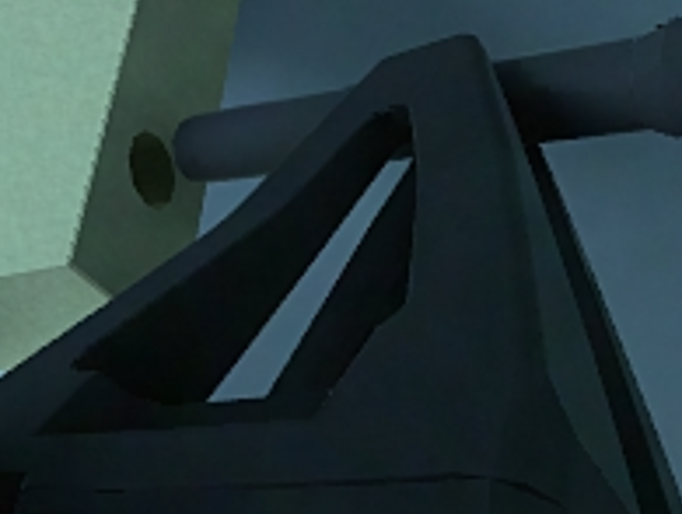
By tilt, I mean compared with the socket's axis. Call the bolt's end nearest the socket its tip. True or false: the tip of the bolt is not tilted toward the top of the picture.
False
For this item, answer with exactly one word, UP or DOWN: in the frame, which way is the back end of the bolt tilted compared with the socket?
DOWN
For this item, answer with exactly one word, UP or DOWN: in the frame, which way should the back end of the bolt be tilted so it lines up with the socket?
UP
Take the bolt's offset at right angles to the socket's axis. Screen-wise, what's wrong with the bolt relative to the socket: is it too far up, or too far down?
It's too far up on the screen.
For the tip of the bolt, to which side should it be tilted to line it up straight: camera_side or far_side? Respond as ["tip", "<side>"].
["tip", "camera_side"]
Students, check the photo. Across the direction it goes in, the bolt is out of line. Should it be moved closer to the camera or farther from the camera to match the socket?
Closer
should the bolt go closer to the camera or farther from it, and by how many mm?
closer to the camera, 2 mm
